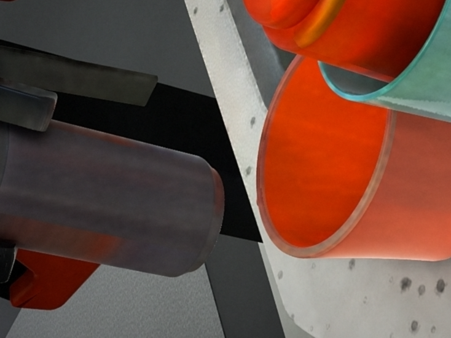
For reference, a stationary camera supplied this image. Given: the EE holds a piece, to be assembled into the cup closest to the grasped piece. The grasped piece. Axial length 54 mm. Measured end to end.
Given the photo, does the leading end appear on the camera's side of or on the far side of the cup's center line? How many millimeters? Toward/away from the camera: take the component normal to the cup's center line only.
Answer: Camera's side, 5.8 mm

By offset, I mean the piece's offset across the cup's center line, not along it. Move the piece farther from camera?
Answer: Yes

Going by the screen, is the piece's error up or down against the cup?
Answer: The error is down on the screen.
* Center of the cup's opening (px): [318, 136]
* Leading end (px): [197, 219]
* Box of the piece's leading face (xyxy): [171, 165, 226, 274]
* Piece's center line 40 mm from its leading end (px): [28, 181]
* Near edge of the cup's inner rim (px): [380, 147]
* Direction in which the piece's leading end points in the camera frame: [0.83, 0.24, 0.50]
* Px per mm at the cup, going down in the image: 4.2
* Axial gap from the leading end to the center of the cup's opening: 28.5 mm
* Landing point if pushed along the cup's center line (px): [304, 243]
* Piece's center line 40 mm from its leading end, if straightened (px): [28, 180]
